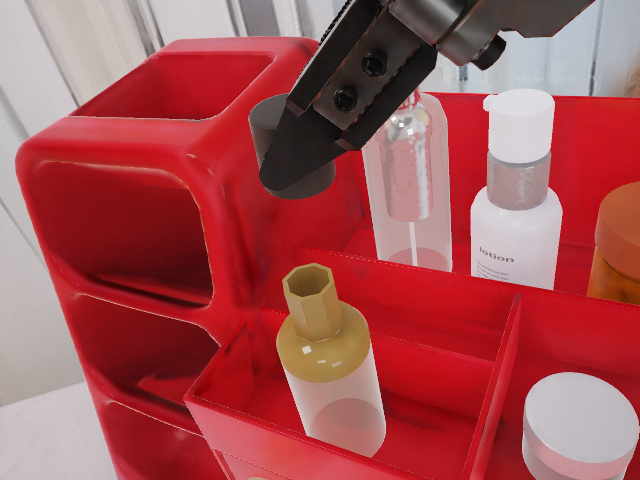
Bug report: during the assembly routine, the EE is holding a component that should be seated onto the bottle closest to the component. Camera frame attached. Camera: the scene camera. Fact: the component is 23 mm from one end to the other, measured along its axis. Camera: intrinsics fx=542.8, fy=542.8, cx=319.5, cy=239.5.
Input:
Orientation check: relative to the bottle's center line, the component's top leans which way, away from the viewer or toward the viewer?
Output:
Toward
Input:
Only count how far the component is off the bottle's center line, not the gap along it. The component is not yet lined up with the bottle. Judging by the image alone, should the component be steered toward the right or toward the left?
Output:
Toward the left
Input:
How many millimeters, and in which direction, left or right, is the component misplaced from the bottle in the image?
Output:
5.1 mm, right
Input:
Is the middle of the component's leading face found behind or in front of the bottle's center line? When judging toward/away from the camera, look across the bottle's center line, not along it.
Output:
Behind
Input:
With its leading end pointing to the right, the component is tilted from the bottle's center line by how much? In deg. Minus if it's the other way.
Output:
-3.0
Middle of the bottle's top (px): (308, 281)
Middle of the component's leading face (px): (299, 179)
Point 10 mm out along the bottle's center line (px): (302, 257)
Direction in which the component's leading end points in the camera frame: [0.12, 0.76, 0.64]
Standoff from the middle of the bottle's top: 32.5 mm
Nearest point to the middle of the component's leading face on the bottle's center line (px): (286, 198)
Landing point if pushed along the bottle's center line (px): (319, 260)
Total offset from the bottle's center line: 9.9 mm
